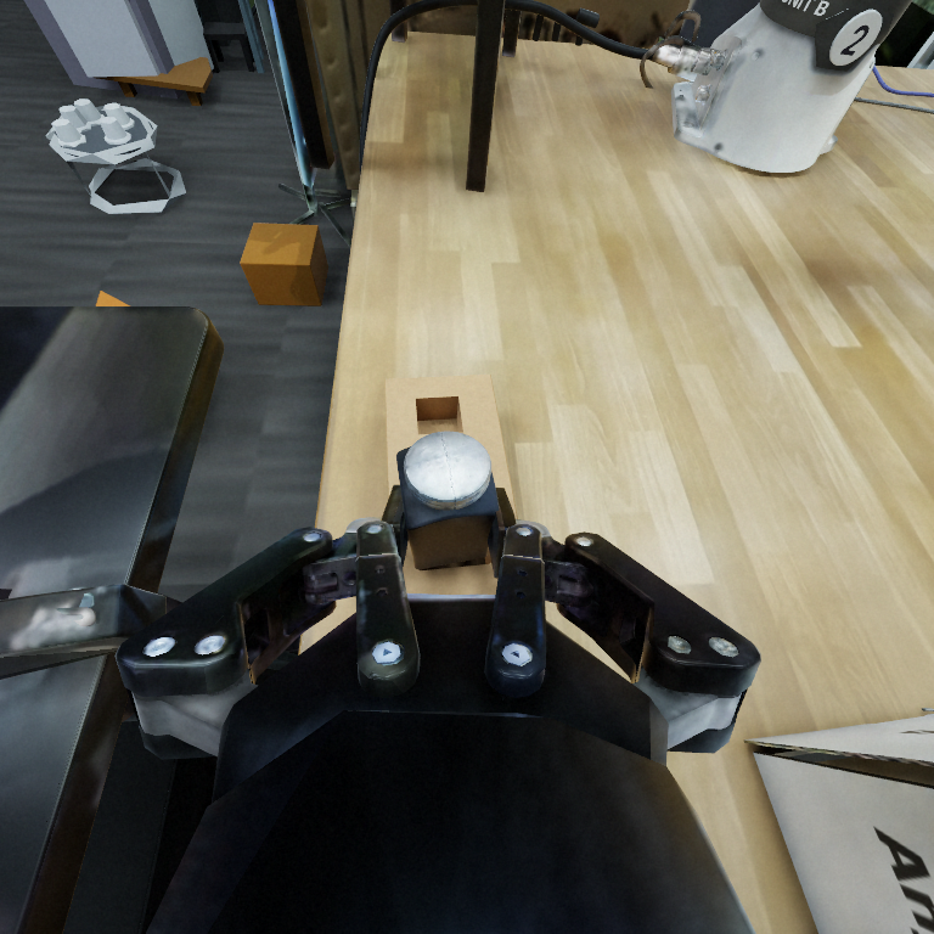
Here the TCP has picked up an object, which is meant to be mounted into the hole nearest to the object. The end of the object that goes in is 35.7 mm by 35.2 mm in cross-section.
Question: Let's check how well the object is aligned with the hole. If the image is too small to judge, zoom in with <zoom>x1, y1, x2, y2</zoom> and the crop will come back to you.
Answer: <zoom>340, 420, 540, 620</zoom>
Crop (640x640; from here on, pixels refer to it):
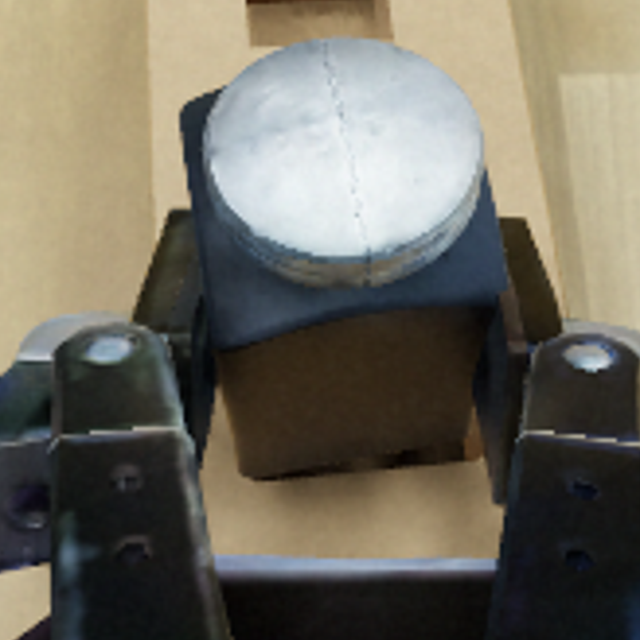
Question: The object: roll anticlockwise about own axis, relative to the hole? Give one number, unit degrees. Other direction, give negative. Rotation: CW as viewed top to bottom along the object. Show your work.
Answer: Across its bottom, its midline runs from (221, 371) to (447, 332)
Matched to the hole, that would run from (220, 361) to (449, 342)
So it's rolled about 5° anticlockwise
Answer: +5
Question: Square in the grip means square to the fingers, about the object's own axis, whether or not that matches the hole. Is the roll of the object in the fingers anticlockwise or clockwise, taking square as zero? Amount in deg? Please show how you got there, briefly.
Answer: Across its bottom, its midline runs from (221, 371) to (447, 332)
Square in the fingers, that would run from (220, 349) to (450, 354)
So it's rolled about 12° anticlockwise
Answer: 12° anticlockwise
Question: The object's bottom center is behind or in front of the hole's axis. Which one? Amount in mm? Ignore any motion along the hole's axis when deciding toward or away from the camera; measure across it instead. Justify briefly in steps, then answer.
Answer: Bottom at (336, 351), hole at (355, 357)
Gap along the axis ≈ 1.1 mm
Pushed straight in, it lands at (336, 354)
Its miss has a component of 2.0 px away from the viewer
Scale that way ≈ 6.1 px/mm
Offset = 2.0 / 6.1 = 0.3 mm
Answer: 0.3 mm behind
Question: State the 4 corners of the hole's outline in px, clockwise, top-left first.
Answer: (230, 261), (456, 243), (488, 459), (243, 483)
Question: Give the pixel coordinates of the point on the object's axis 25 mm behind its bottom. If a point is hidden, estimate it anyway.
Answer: (340, 286)
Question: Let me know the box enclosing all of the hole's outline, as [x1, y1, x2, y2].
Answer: [230, 243, 488, 483]
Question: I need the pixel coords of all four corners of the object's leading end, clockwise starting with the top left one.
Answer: (205, 268), (423, 233), (473, 440), (238, 484)
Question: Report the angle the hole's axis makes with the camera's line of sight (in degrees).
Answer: 20
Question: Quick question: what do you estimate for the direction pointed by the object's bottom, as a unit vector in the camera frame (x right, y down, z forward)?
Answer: [-0.07, 0.49, 0.87]
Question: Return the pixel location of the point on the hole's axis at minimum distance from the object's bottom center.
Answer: (355, 355)
